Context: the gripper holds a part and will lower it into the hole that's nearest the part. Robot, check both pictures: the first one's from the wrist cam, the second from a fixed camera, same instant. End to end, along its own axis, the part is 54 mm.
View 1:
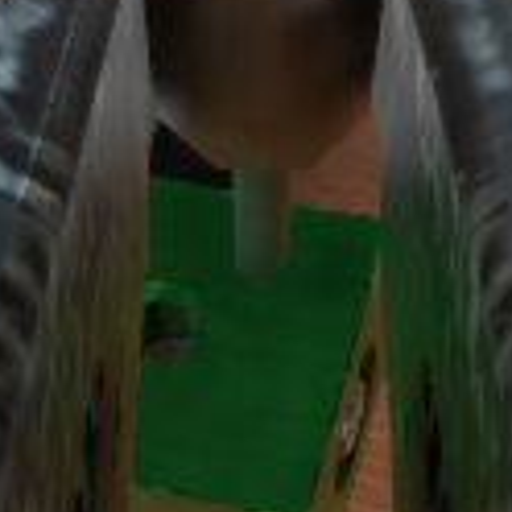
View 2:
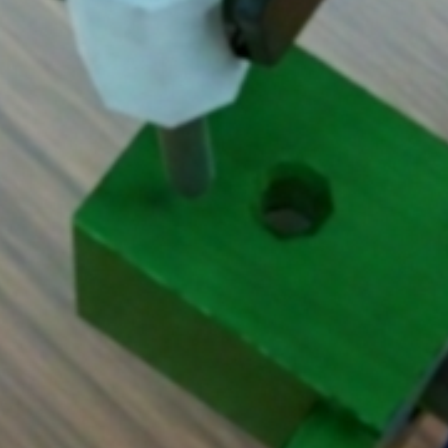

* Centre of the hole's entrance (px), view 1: [157, 326]
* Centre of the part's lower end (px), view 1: [262, 275]
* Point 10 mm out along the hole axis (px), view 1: [139, 279]
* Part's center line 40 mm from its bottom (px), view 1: [263, 14]
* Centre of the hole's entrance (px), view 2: [290, 200]
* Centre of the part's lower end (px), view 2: [193, 192]
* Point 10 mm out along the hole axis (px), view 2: [296, 160]
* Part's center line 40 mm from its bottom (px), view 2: [161, 4]
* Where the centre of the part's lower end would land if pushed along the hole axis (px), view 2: [192, 201]
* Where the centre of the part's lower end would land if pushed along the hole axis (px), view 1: [264, 286]
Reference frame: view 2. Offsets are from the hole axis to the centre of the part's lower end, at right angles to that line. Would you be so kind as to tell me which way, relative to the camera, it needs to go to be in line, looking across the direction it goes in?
Away from the camera
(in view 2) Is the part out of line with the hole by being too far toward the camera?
Yes
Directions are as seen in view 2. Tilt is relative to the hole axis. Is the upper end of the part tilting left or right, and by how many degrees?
Left, 4.9 degrees
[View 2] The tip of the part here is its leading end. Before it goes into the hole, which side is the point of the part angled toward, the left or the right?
It's angled toward the right.
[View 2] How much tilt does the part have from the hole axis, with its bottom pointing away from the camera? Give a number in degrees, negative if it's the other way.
-0.3
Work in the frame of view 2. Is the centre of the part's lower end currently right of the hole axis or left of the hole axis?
Left
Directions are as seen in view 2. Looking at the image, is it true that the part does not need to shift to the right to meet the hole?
No
